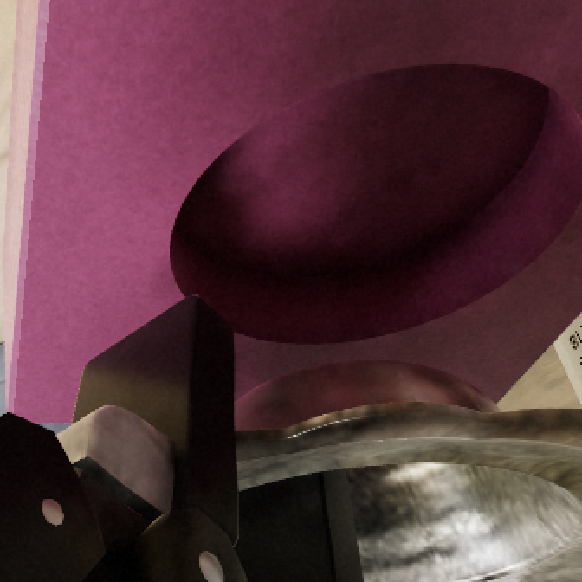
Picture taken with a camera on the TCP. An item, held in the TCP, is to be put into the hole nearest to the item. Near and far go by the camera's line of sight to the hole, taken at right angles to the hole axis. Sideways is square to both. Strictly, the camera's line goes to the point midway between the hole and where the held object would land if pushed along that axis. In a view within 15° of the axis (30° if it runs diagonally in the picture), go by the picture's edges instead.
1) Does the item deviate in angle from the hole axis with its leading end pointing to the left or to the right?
right

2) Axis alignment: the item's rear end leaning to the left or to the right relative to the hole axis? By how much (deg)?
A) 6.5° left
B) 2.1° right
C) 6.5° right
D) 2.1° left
A

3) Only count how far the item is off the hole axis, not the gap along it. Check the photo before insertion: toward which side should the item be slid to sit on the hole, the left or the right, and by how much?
The right, 13.1 mm

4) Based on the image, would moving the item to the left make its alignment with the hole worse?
Yes

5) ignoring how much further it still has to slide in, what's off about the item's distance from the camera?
it's too far

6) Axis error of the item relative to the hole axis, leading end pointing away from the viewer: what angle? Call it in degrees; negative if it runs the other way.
-0.2
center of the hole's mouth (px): [375, 229]
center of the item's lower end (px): [345, 412]
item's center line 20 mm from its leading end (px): [364, 530]
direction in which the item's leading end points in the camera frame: [-0.01, -0.81, 0.58]
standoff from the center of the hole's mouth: 1.26 cm
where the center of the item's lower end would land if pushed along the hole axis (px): [326, 349]
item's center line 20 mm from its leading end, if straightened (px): [378, 527]
